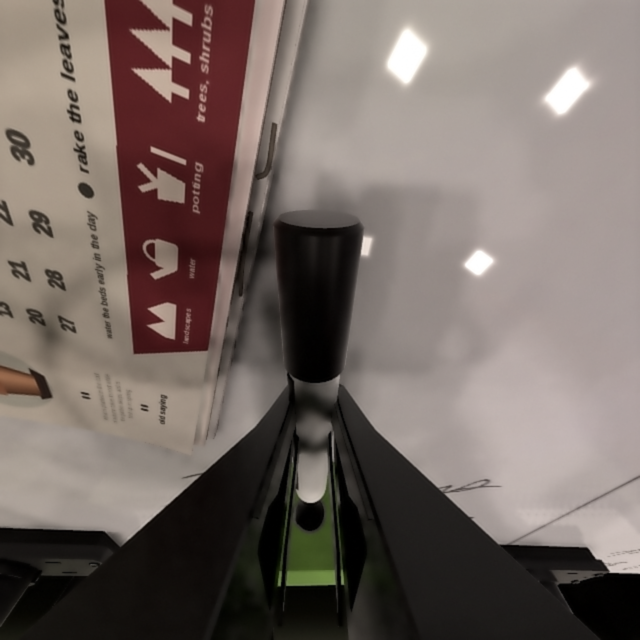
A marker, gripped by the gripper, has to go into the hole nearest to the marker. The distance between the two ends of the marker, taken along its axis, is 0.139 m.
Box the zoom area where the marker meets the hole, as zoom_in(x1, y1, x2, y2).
zoom_in(230, 420, 400, 590)
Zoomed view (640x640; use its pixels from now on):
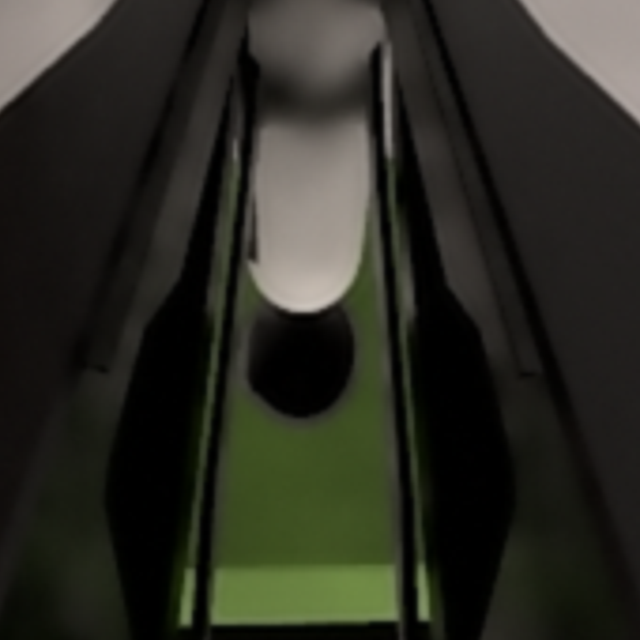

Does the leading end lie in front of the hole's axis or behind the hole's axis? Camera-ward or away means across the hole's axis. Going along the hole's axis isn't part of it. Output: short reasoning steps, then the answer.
Leading end at (304, 246), hole at (299, 349)
Gap along the axis ≈ 31.7 mm
Pushed straight in, it lands at (300, 331)
Its miss has a component of 17.8 px away from the viewer
Scale that way ≈ 7.42 px/mm
Offset = 17.8 / 7.42 = 2.4 mm
Answer: behind

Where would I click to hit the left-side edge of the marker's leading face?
(246, 244)

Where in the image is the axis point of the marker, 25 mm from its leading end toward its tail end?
(306, 168)

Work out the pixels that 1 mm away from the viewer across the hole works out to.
7.5

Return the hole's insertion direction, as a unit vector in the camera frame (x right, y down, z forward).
[-0.04, 0.83, 0.55]
